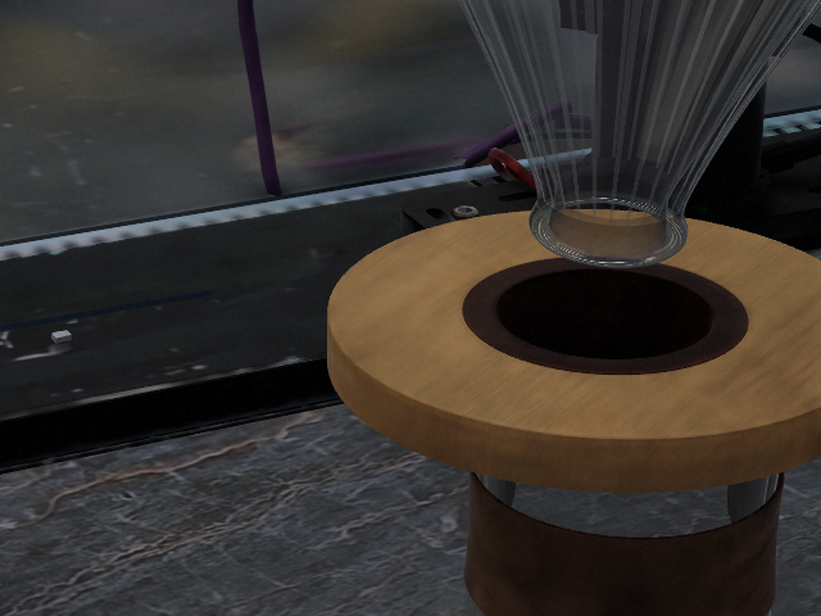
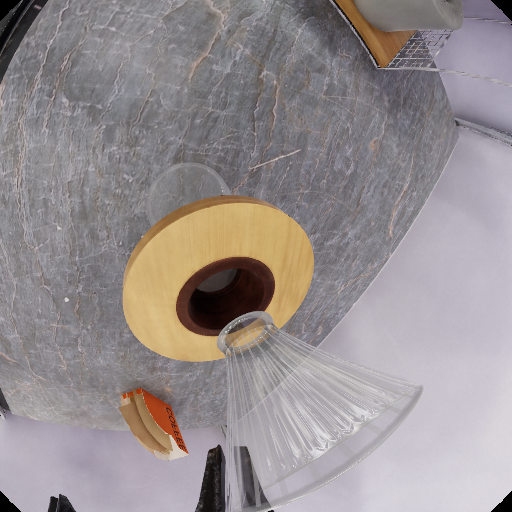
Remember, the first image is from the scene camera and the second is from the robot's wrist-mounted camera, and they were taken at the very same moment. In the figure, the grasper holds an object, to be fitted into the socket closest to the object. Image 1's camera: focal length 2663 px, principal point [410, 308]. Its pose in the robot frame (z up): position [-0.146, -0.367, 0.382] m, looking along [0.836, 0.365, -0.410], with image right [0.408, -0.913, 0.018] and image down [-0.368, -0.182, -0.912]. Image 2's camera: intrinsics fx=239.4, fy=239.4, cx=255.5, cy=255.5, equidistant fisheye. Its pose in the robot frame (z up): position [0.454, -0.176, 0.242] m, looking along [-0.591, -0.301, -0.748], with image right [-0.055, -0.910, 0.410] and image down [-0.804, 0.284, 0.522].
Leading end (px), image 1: [607, 232]
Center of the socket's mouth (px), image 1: [605, 312]
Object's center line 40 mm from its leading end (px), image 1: [625, 58]
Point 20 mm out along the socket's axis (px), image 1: [609, 226]
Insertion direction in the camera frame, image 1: [-0.02, 0.91, 0.41]
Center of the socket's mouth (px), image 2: [228, 301]
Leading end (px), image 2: [244, 331]
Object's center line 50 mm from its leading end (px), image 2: [295, 409]
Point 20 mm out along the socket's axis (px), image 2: [240, 326]
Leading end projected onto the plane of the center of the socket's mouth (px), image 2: [231, 306]
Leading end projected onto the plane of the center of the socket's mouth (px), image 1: [603, 321]
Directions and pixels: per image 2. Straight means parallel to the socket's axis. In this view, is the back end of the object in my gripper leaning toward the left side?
No
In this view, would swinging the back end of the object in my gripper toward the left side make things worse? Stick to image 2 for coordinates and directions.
No
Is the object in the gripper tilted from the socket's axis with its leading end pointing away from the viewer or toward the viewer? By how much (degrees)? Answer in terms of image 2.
Toward, 4 degrees
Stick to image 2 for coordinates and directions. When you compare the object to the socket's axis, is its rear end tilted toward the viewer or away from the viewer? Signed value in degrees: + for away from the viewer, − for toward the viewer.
+4
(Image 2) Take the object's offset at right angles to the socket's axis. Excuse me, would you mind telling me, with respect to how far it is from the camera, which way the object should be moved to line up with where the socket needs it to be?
Nearer the camera
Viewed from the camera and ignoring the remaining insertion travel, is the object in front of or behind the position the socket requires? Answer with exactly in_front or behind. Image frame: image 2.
behind
